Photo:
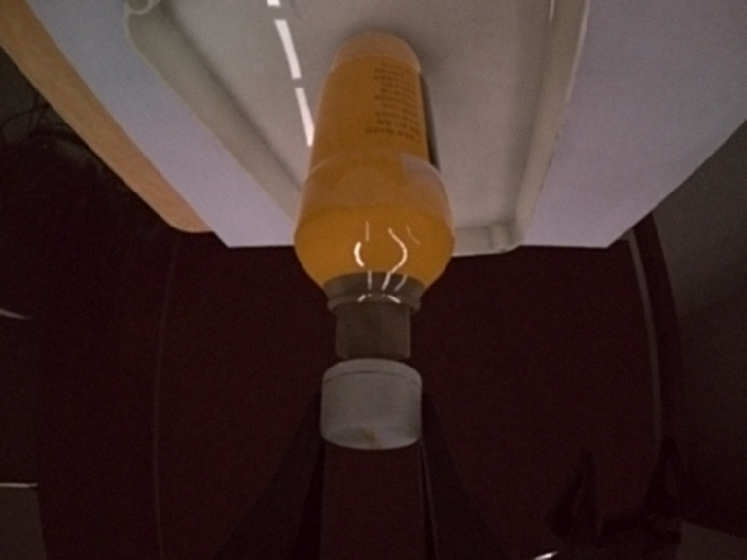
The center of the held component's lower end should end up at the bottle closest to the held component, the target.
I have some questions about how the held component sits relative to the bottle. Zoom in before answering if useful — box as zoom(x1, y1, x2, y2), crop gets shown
zoom(280, 300, 460, 480)
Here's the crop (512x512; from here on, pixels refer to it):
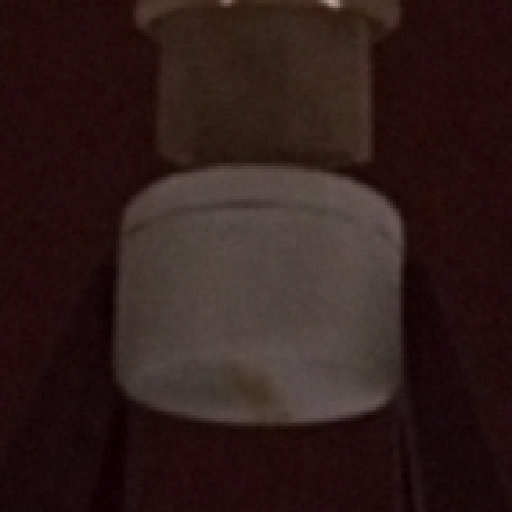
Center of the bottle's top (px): (265, 159)
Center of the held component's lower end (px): (261, 230)
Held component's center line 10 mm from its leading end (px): (259, 313)
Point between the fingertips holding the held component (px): (263, 281)
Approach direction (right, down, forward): [0.01, -0.95, 0.32]
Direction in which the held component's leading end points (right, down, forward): [0.02, -0.75, 0.66]
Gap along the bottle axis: 9 mm
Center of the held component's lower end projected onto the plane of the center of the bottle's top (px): (262, 153)
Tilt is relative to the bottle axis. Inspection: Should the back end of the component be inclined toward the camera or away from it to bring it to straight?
The back end should be inclined 22.2° away from the camera.
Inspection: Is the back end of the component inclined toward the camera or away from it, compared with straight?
The back end is inclined 22.2° toward the camera.
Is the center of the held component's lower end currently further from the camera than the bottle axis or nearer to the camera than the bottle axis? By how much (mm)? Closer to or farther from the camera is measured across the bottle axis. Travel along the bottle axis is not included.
Unclear from this view: somewhere between 11 mm nearer and 2 mm further. A closer look or another angle would help.
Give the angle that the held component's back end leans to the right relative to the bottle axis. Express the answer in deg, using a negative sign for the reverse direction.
-0.9
